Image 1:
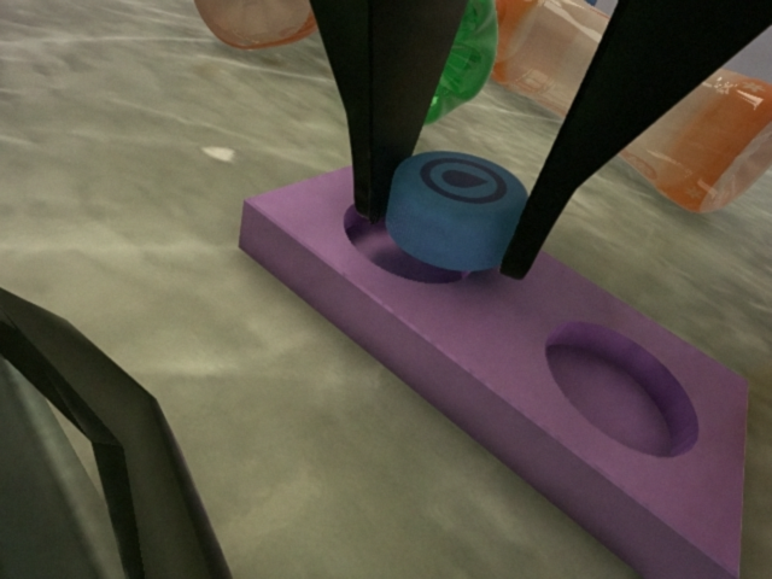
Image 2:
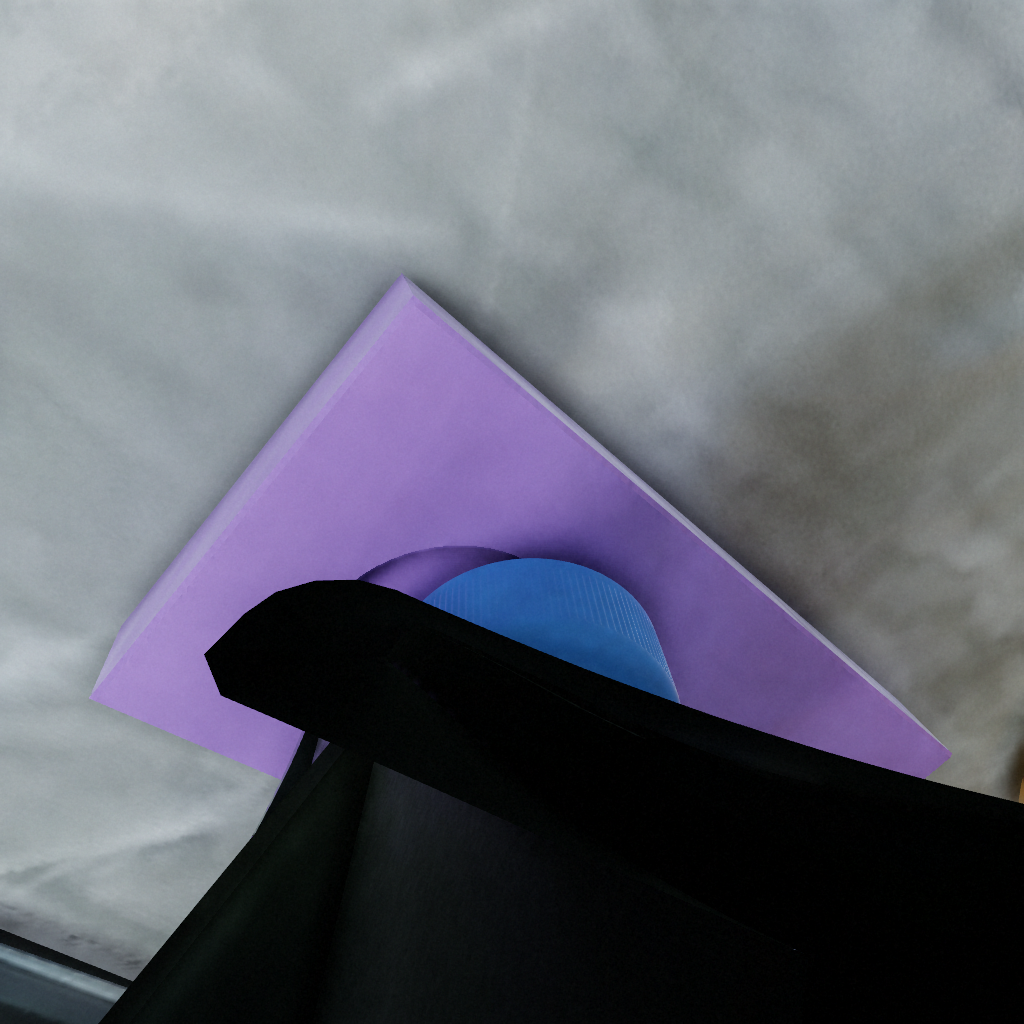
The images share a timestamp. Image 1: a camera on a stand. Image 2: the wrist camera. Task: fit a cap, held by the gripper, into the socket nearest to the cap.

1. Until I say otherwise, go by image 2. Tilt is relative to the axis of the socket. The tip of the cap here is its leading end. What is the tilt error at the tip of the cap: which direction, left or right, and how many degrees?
Right, 9°
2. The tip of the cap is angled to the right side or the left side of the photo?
It is angled to the right side.
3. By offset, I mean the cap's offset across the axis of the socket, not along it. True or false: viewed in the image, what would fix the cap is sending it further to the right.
False
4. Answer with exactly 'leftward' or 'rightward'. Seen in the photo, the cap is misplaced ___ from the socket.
rightward
